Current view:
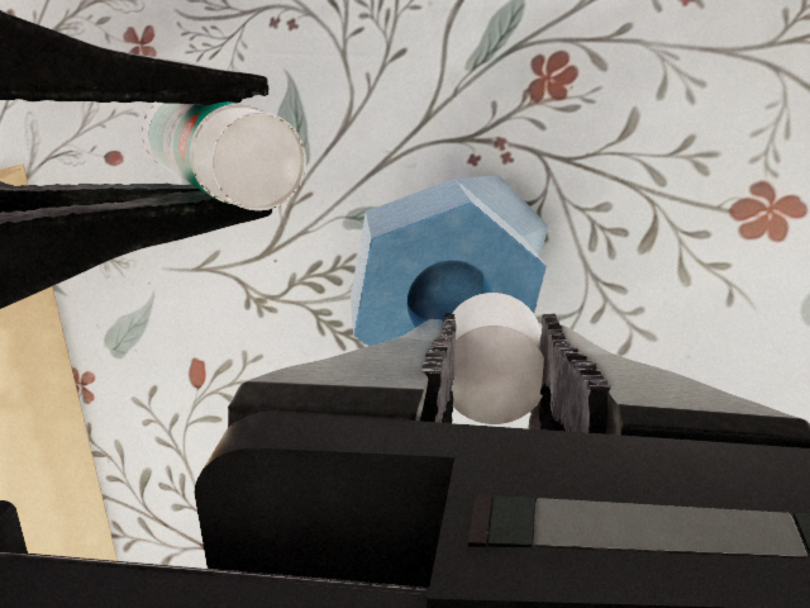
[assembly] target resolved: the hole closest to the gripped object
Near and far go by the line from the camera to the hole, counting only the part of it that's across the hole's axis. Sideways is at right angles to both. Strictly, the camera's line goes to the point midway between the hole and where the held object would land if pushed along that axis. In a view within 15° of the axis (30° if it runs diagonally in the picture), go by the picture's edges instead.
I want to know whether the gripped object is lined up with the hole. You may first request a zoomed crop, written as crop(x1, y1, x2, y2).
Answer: crop(380, 190, 600, 410)
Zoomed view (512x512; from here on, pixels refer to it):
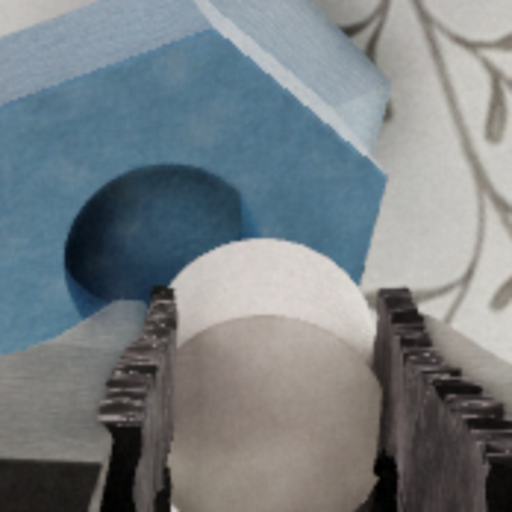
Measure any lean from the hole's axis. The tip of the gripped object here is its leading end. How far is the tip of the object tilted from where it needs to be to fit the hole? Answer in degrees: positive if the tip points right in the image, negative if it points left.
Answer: +8°
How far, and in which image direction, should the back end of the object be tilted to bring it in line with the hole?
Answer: 8° to the right
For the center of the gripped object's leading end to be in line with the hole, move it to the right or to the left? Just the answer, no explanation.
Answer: left
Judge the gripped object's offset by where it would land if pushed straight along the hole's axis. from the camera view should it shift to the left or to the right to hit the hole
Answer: to the left
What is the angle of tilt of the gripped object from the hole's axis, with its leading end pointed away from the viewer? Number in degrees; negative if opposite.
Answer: +7
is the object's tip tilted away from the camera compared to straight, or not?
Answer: yes
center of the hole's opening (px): (163, 259)
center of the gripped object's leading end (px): (262, 345)
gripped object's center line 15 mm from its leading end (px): (264, 407)
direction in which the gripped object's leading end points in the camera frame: [0.09, -0.30, 0.95]
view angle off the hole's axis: 22°
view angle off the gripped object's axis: 20°
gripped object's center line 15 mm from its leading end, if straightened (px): (297, 416)
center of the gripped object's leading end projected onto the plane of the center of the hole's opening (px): (209, 238)
